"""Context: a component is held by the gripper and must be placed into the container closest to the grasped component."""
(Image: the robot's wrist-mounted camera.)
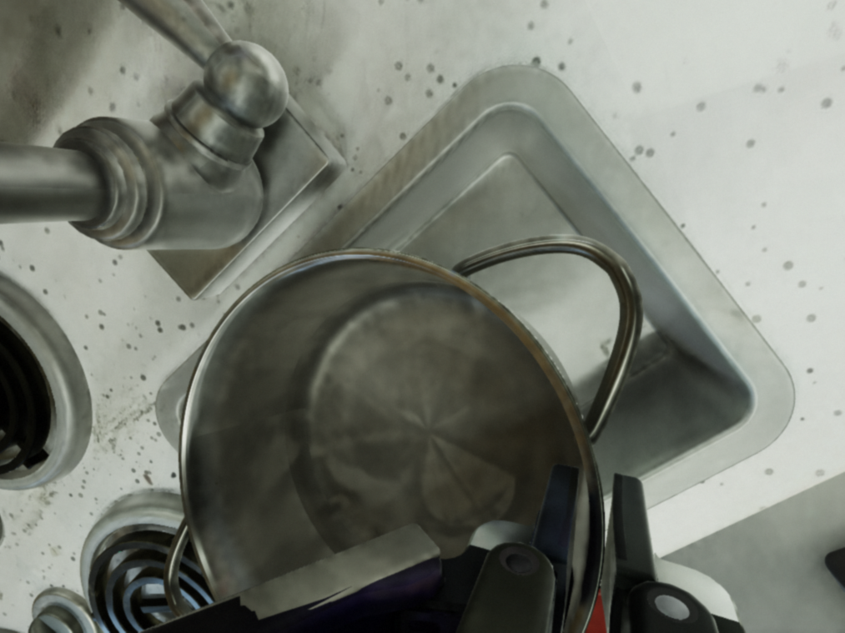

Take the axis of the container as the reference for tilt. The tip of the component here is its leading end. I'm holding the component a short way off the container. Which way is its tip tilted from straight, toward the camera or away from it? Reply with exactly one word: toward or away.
away
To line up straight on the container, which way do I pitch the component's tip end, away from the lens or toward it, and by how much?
Toward the lens, 10°
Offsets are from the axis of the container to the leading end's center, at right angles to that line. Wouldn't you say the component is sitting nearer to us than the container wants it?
Yes
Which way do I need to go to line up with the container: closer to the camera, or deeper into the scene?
Deeper into the scene.
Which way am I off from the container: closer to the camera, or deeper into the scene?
Closer to the camera.
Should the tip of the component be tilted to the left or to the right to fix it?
The tip should be tilted to the left.
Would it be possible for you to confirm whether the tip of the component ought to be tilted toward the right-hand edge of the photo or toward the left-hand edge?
It ought to be tilted toward the left-hand edge.
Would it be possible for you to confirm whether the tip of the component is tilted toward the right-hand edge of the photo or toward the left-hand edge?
It is tilted toward the right-hand edge.
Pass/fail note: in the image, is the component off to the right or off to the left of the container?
Off to the right
